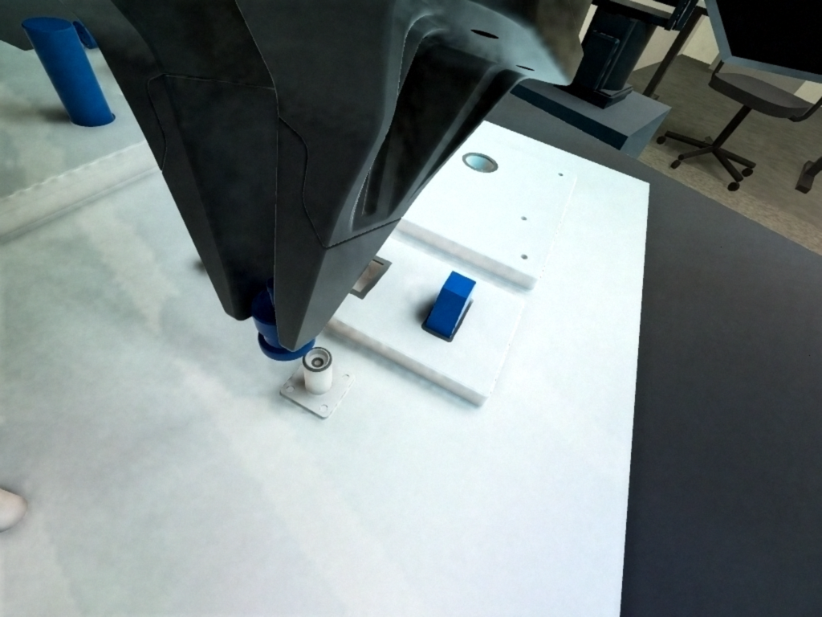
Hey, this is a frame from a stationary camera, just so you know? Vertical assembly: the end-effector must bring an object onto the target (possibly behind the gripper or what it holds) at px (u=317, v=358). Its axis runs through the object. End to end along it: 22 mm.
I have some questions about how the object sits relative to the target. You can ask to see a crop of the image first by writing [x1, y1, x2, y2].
[230, 260, 380, 410]
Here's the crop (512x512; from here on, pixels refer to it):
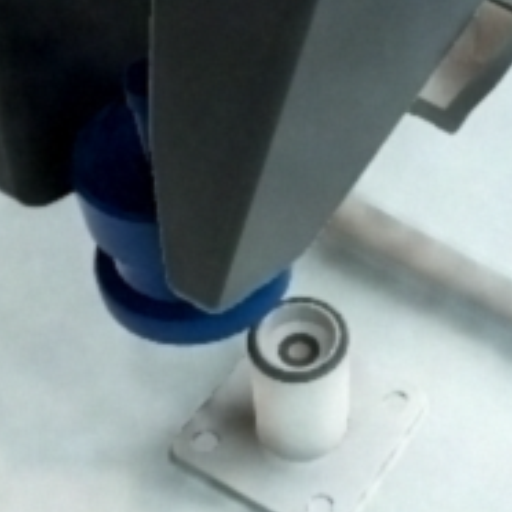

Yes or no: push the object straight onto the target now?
No. Swing the object's back end 3° to the right and 3° nearer to the camera, pivoting on its leading end. Move the object 7.2 mm to the right and 2.1 mm nearer to the camera. Then slide it straight on.

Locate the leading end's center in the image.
[198, 273]

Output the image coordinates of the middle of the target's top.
[298, 336]

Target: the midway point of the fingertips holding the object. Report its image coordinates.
[174, 229]

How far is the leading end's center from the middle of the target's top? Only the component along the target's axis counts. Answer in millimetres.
8.0 mm

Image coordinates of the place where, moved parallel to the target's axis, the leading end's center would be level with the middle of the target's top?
[207, 326]

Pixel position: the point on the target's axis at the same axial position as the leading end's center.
[295, 283]
